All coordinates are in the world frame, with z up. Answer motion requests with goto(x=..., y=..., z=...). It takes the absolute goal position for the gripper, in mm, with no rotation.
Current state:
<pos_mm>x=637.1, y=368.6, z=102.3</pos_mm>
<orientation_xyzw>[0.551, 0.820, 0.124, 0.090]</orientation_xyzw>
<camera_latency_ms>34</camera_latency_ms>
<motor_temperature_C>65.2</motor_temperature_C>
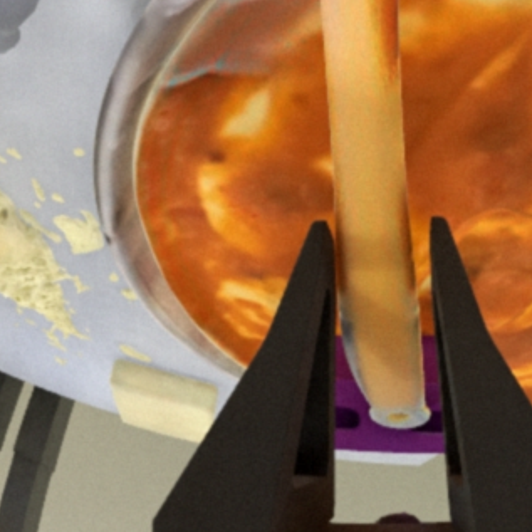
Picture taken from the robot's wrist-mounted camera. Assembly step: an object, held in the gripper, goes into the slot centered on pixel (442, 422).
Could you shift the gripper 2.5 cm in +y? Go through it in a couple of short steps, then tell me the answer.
Now at x=637.1, y=368.6, z=102.3
Move by x=0.0, y=25.0, z=0.0
x: 637.1 + 0.0 = 637.1
y: 368.6 + 25.0 = 393.6
z: 102.3 + 0.0 = 102.3
So: goto(x=637.1, y=393.6, z=102.3)
